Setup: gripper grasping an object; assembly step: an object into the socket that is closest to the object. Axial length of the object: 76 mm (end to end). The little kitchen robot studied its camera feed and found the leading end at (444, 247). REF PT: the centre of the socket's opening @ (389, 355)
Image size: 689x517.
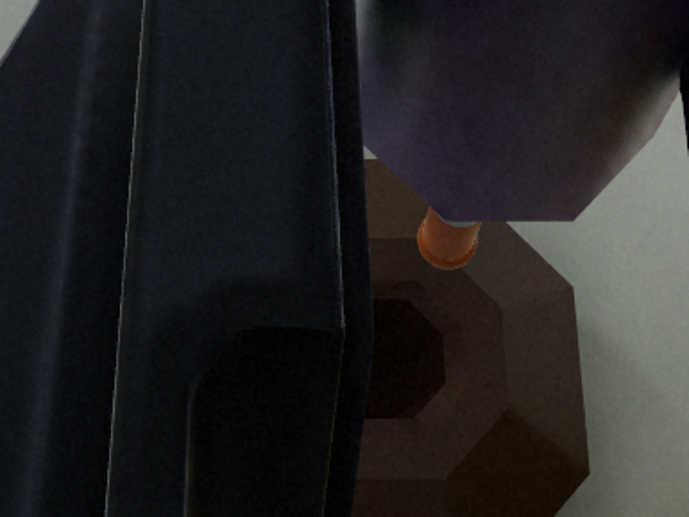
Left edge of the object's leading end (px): (416, 248)
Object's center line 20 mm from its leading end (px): (471, 164)
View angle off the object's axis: 17°
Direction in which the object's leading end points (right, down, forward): [0.03, 0.47, 0.88]
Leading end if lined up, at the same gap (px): (473, 286)
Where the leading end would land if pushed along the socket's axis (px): (366, 323)
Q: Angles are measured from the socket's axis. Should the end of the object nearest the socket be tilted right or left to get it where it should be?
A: left
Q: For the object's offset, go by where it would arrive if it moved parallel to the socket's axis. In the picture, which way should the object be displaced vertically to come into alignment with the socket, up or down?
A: Down
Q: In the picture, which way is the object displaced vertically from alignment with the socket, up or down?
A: Up
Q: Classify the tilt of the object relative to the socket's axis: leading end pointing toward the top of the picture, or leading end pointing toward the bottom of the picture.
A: Down
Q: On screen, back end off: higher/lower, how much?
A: Higher, 4°
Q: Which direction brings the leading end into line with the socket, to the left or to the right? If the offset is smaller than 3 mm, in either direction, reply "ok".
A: ok
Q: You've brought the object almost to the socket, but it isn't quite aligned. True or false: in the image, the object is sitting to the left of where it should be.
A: True
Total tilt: 8°
